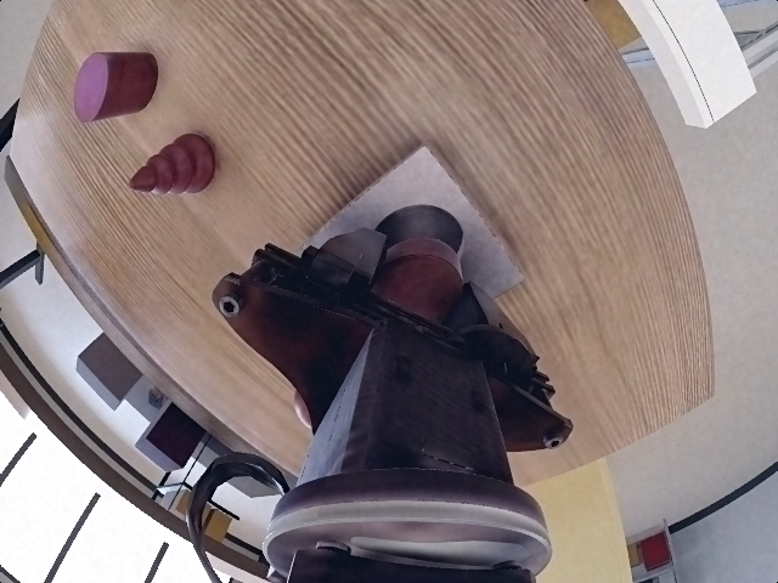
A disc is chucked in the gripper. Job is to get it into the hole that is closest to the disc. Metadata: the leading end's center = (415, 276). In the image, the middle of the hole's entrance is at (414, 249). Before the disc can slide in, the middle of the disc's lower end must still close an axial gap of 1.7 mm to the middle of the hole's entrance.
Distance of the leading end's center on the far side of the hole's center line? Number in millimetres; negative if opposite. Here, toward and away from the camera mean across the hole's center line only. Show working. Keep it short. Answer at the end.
Leading end at (415, 276), hole at (414, 249)
Gap along the axis ≈ 1.7 mm
Pushed straight in, it lands at (415, 274)
Its miss has a component of 24.3 px away from the camera
Scale that way ≈ 2.12 px/mm
Offset = 24.3 / 2.12 = 11.5 mm
=> 11.5
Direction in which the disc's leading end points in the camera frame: [0.13, -0.51, 0.85]
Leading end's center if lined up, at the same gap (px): (414, 251)
